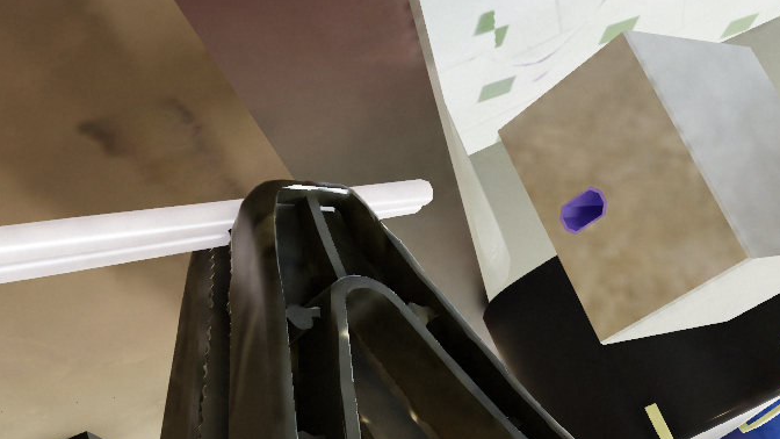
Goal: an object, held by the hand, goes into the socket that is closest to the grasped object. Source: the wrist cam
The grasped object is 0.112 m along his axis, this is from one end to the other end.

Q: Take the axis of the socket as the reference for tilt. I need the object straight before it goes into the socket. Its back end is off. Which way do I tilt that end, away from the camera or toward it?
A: Away from the camera.
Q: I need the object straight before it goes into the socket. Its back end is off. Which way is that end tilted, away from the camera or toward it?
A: Toward the camera.
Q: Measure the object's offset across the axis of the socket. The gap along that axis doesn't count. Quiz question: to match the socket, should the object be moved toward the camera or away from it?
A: Toward it
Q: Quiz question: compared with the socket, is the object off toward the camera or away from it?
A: Away from it
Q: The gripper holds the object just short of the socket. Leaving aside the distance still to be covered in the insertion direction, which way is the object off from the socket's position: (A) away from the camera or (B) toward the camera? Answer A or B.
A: A
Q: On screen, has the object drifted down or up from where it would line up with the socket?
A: Up
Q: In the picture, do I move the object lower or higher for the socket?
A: Move it lower in the picture.
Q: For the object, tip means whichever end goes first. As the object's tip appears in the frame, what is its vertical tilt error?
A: Tip tilted up
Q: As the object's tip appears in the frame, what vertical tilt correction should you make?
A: Tip tilted down
